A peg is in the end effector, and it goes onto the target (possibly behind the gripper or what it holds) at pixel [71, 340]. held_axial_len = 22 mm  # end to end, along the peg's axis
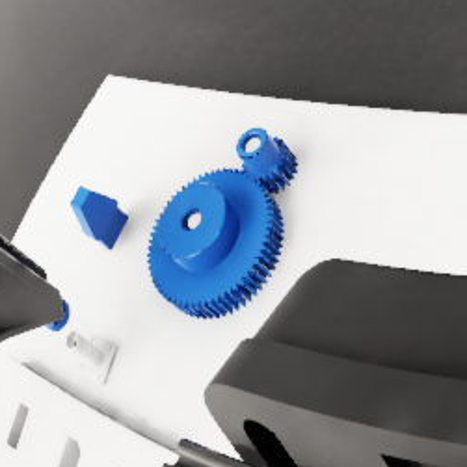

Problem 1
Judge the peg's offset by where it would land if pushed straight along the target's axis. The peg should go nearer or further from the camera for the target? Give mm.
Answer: Nearer, 8 mm.

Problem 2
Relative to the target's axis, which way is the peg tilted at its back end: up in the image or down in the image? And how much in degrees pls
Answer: 4 degrees up
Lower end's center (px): (58, 316)
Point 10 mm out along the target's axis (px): (54, 328)
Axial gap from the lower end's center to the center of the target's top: 0.5 cm
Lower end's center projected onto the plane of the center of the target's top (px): (67, 322)
